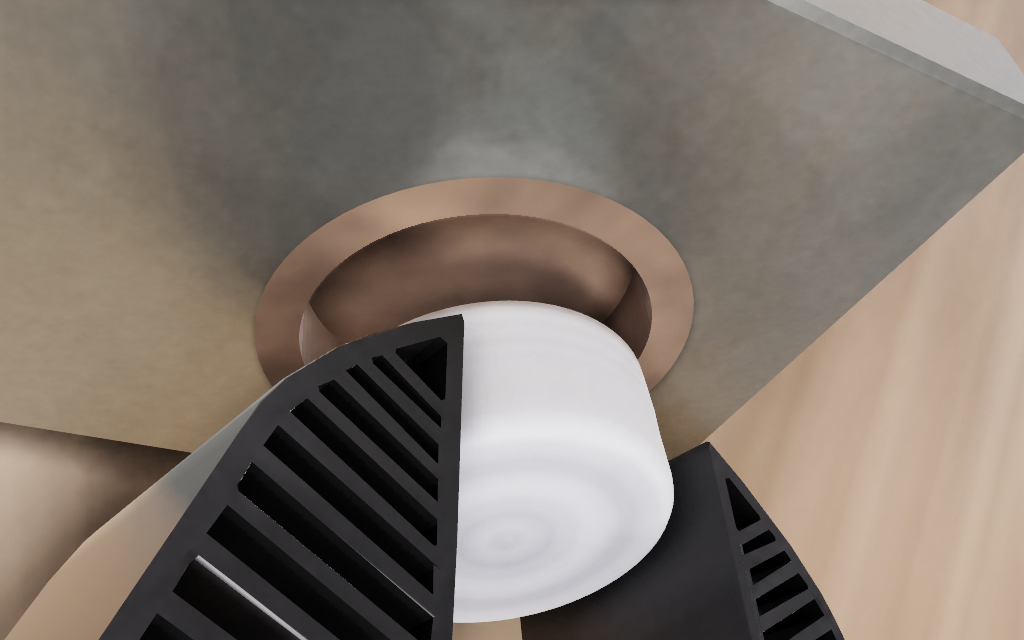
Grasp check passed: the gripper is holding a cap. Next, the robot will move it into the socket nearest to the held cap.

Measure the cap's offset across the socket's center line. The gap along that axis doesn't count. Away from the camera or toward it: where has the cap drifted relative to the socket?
Away from it

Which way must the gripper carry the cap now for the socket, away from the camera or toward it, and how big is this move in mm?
Toward the camera, 8 mm.

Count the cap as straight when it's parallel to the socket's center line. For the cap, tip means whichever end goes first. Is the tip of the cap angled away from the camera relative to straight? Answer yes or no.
yes

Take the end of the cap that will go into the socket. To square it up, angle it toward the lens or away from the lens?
Toward the lens

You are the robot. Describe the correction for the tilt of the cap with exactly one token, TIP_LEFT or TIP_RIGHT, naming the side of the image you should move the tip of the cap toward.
TIP_RIGHT
